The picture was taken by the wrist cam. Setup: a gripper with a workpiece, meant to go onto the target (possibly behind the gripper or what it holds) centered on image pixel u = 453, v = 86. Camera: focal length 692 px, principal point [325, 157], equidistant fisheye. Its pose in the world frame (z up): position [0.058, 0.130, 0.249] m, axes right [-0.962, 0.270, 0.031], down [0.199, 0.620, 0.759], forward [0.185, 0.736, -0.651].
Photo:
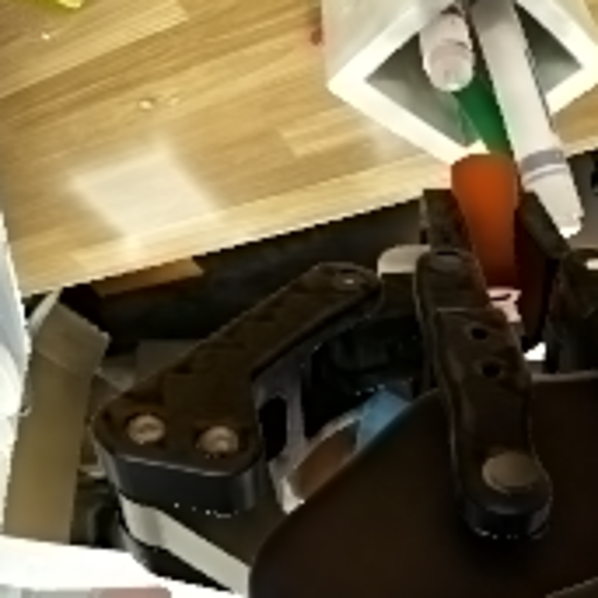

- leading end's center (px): [482, 166]
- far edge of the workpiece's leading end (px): [485, 179]
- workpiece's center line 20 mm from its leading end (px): [488, 244]
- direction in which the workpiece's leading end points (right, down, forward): [0.02, -0.89, 0.45]
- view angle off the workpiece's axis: 64°
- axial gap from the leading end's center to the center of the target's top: 2.67 cm
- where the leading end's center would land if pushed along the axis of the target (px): [464, 90]
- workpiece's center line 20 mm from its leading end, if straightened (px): [497, 234]
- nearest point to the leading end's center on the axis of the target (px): [470, 162]
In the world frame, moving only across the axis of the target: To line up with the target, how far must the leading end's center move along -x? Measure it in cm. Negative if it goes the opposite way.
-0.26
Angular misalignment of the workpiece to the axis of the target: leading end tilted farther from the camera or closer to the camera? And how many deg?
12° closer
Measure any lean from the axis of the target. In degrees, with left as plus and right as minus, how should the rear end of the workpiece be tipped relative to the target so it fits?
-7°
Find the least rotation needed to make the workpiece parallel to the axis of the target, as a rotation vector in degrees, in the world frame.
[12, -6, 0]
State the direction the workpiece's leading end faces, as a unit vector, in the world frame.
[-0.11, -0.21, -0.97]
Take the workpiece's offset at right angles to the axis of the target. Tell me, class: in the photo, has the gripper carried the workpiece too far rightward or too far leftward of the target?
It has carried it too far rightward.
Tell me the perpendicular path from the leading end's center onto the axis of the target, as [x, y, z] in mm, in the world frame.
[2.6, -2.4, 0.0]
